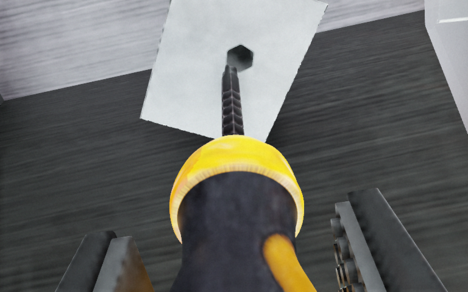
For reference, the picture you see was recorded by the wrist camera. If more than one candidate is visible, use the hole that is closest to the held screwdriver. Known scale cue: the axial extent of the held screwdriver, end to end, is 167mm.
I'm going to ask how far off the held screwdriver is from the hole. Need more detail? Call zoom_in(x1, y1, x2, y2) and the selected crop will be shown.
zoom_in(160, 0, 290, 130)
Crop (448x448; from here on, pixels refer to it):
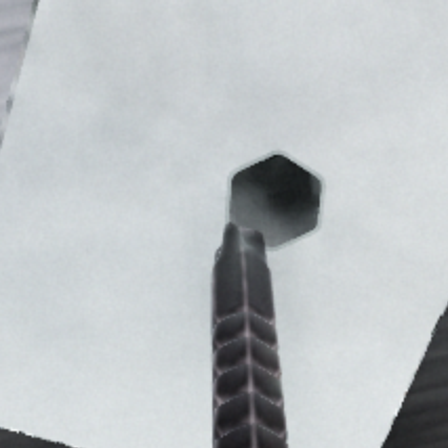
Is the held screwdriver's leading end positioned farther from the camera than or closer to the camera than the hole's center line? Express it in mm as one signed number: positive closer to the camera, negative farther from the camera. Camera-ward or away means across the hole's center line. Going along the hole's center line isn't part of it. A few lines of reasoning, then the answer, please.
Leading end at [238, 230], hole at [275, 201]
Gap along the axis ≈ 22.6 mm
Pushed straight in, it lands at [236, 148]
Its miss has a component of 55.3 px closer to the camera
Scale that way ≈ 8.26 px/mm
Offset = 55.3 / 8.26 = 6.7 mm
Answer: 6.7
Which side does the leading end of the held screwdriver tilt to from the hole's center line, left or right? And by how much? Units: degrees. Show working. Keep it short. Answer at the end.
Leading end at [238, 230]
30 mm back along its center line: [245, 359]
If it were straight, that would be at [241, 376]
The difference has a component of 5.5 px right
At about 11.93 px/mm, that's 5.5 / 11.93 = 0.5 mm
Its tail end leans asin(0.5 / 30) = 1° that way, so its leading end points left
Answer: left, 1 degree
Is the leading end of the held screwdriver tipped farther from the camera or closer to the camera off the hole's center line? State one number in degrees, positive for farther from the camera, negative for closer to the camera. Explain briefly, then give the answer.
Leading end at [238, 230]
30 mm back along its center line: [245, 359]
If it were straight, that would be at [241, 376]
The difference has a component of 16.8 px closer to the camera
At about 10.41 px/mm, that's 16.8 / 10.41 = 1.6 mm
Its tail end leans asin(1.6 / 30) = 3° that way, so its leading end points farther from the camera
Answer: 3
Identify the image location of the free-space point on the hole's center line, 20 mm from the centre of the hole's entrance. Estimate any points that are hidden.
[280, 277]
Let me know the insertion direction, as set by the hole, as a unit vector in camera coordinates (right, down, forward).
[-0.02, -0.56, 0.83]
